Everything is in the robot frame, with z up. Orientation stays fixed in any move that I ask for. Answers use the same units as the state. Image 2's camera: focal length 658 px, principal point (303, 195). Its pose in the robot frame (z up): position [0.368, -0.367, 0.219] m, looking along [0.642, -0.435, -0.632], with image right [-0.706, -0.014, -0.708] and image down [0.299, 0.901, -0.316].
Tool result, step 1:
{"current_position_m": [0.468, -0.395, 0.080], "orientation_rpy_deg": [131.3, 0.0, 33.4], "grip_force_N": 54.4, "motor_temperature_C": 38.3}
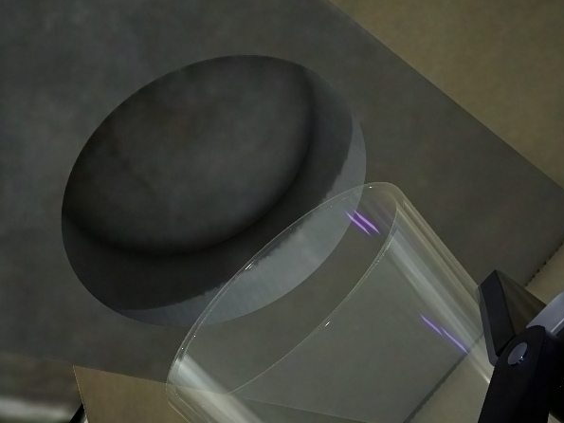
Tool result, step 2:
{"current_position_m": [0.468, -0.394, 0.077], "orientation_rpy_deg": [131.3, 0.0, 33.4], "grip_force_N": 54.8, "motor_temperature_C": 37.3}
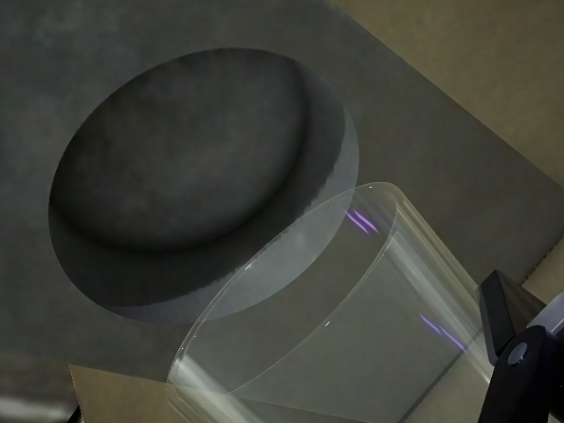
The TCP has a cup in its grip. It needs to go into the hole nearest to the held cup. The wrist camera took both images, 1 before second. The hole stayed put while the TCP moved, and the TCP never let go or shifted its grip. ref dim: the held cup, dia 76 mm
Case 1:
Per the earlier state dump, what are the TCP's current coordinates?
[0.468, -0.394, 0.077]
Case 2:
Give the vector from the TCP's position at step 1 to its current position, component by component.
[0.000, 0.001, -0.003]
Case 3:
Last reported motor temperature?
37.3 C
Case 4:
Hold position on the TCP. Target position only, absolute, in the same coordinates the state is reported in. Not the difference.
[0.468, -0.394, 0.077]
